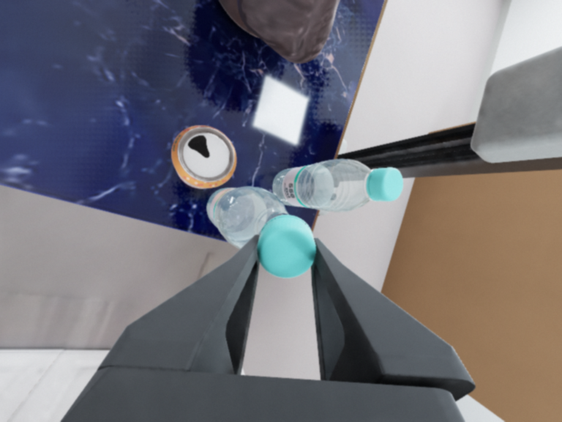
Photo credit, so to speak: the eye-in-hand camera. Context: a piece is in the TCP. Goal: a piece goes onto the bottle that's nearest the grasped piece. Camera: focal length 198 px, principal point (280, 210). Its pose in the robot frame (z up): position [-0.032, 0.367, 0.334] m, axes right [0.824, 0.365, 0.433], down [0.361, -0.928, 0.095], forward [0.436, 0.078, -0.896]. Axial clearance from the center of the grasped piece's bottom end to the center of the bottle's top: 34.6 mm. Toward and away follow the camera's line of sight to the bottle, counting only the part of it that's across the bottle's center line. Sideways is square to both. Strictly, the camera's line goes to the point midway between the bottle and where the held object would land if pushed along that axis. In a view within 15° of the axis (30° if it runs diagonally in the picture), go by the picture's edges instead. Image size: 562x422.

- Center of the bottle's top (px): (274, 228)
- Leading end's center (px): (286, 240)
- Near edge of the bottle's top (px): (256, 219)
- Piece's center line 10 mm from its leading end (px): (286, 248)
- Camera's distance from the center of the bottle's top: 15.1 cm
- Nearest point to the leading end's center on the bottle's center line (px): (297, 238)
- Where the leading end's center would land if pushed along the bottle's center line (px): (264, 229)
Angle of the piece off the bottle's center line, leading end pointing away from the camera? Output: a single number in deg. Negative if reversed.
+19
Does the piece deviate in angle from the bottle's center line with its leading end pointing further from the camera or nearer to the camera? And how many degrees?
19 deg further
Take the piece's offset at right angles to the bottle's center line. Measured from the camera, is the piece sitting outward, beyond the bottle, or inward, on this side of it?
Inward
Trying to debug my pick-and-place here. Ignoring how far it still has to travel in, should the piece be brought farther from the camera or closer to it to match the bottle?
Farther
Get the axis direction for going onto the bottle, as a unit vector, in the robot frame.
[0.00, 0.00, -1.00]
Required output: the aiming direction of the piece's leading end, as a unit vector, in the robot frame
[0.33, 0.34, -0.88]
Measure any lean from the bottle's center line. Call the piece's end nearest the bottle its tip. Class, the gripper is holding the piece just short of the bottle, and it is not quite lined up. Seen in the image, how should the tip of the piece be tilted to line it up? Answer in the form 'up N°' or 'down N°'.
down 21°
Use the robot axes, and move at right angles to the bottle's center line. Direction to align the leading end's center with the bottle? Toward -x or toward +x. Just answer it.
+x
